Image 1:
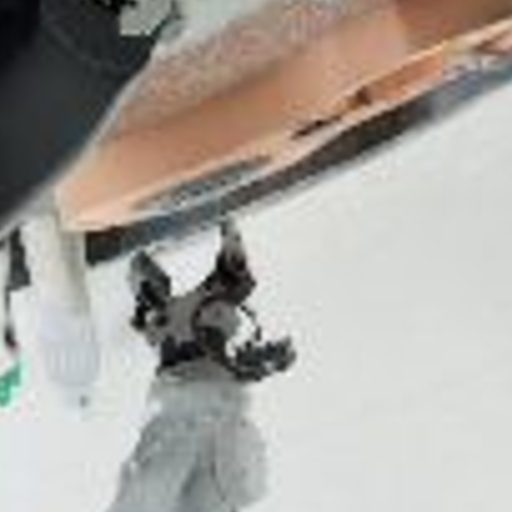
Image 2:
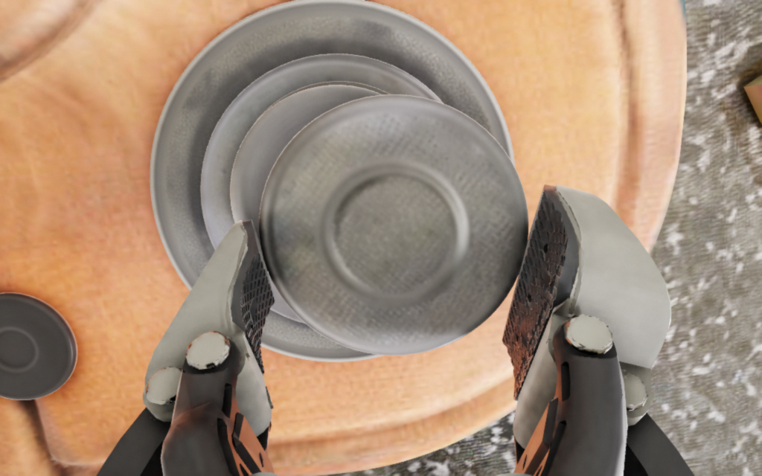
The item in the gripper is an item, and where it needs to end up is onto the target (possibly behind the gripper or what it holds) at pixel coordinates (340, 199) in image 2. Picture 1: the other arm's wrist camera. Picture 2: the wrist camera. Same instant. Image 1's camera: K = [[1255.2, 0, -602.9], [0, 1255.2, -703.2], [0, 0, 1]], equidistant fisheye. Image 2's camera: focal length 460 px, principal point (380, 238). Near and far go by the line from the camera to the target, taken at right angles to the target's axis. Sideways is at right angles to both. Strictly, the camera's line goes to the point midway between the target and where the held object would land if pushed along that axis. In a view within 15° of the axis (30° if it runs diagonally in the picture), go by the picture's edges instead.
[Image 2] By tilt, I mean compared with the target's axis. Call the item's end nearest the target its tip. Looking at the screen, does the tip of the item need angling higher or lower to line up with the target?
Lower
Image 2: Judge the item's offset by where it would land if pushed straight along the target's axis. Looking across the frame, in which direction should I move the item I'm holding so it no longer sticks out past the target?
To the left.
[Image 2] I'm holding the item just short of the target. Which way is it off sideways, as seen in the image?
Right.
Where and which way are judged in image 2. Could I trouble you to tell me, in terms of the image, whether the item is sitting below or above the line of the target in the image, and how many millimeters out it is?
Below, 5.9 mm
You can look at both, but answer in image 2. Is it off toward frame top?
No
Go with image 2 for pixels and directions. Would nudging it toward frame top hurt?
No
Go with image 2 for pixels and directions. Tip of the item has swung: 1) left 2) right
2
